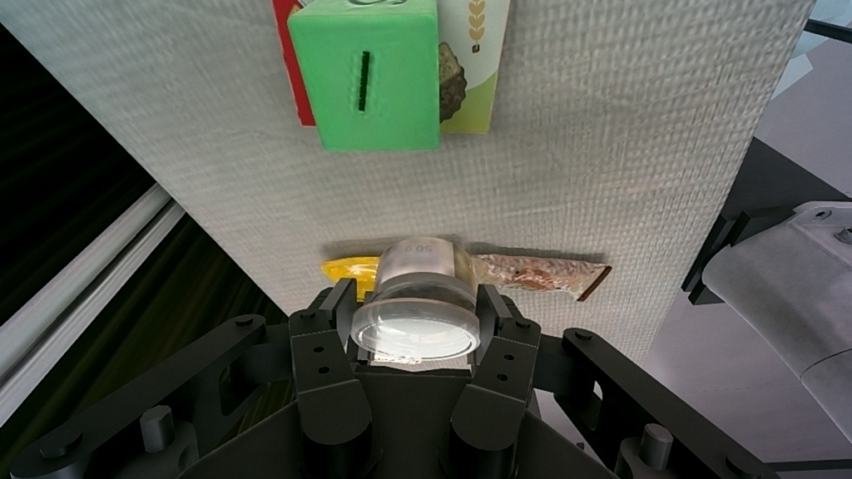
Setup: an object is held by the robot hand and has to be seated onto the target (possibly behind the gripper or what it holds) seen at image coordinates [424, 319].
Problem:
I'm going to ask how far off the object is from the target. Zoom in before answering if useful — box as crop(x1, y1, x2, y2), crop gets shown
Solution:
crop(270, 200, 500, 430)
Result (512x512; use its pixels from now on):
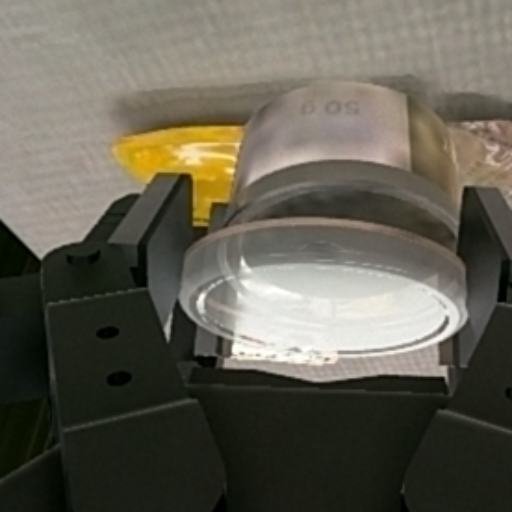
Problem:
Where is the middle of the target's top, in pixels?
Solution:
[344, 265]
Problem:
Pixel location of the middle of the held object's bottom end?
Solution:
[325, 280]
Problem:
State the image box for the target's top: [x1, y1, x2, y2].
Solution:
[217, 185, 472, 329]
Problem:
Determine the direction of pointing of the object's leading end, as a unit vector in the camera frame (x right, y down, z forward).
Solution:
[0.04, -0.81, 0.59]
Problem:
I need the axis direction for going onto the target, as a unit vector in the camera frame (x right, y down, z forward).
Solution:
[0.01, -0.69, 0.72]
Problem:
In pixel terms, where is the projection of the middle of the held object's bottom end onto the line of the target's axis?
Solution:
[343, 294]
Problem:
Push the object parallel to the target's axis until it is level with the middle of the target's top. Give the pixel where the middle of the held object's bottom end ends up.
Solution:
[326, 252]
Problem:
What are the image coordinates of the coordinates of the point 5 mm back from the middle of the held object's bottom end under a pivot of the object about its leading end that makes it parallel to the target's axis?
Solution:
[325, 301]
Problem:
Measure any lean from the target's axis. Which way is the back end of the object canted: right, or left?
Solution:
It's canted left.
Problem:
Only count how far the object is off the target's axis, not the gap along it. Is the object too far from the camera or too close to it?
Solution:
Too close to the camera, by 5.5 mm.
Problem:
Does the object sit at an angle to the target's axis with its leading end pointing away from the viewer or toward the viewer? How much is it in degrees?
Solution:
10 degrees toward
